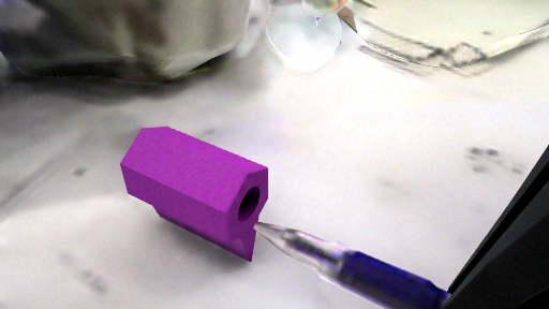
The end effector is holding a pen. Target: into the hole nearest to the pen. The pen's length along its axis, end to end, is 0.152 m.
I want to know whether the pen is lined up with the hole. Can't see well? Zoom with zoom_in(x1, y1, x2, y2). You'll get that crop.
zoom_in(170, 79, 400, 309)
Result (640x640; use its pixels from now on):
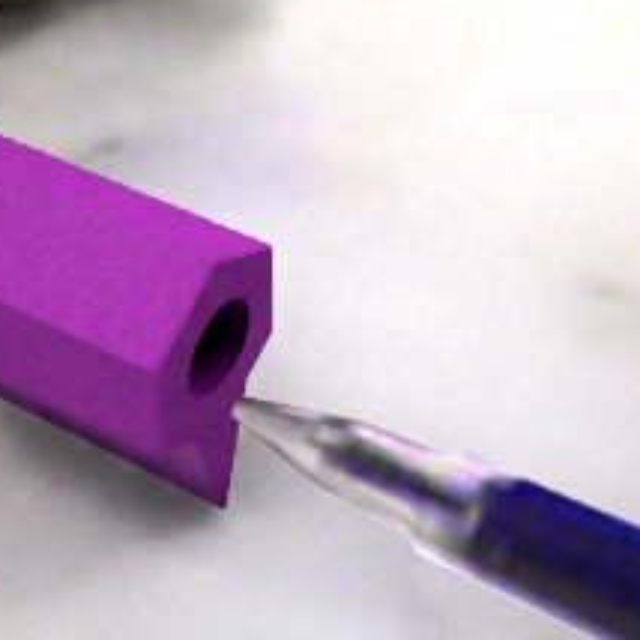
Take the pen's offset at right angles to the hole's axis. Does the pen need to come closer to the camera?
No.
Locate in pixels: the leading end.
(238, 407)
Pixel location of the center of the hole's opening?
(219, 349)
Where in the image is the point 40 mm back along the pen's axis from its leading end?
(562, 556)
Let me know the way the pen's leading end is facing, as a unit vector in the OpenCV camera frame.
[-0.85, -0.33, 0.41]
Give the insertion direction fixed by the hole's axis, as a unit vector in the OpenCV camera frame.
[-0.86, -0.34, 0.39]
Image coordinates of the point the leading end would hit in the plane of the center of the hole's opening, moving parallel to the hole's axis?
(196, 387)
